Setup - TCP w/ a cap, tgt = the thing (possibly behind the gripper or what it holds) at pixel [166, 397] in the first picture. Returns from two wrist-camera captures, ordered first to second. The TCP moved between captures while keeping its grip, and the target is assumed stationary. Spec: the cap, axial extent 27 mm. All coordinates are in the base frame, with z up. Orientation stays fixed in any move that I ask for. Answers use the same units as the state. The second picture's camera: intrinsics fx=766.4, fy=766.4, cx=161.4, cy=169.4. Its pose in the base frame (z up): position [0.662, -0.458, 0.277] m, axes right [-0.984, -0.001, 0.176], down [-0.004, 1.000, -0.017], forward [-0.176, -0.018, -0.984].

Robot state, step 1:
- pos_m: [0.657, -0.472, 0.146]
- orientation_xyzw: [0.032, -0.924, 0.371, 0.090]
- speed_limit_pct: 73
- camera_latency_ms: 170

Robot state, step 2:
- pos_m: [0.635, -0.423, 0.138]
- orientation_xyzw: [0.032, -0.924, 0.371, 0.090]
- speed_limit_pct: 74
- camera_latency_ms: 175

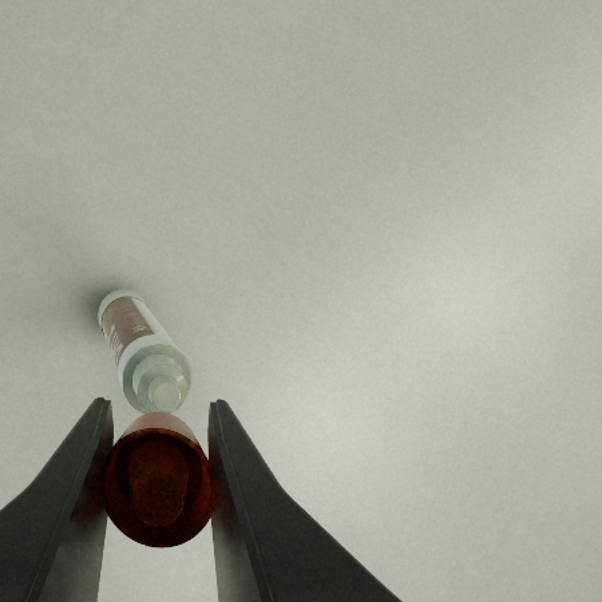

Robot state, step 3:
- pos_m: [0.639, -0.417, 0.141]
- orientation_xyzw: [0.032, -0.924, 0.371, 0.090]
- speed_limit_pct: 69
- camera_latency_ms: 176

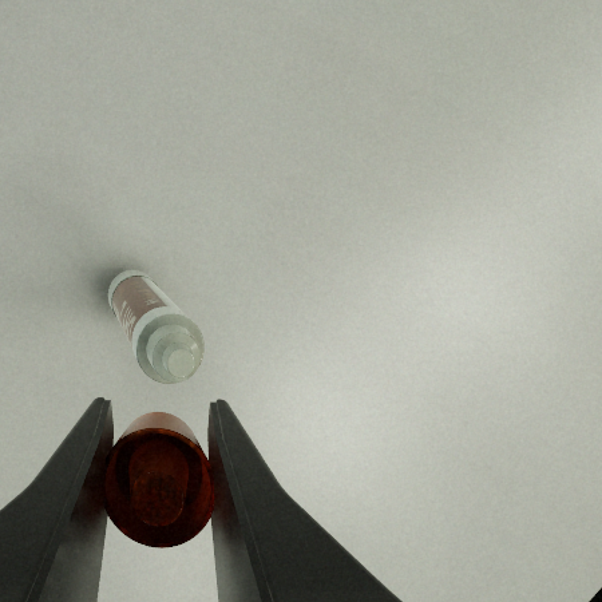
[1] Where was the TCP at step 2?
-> [0.635, -0.423, 0.138]
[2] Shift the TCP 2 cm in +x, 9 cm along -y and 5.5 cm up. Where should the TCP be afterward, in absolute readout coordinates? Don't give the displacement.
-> [0.659, -0.507, 0.196]
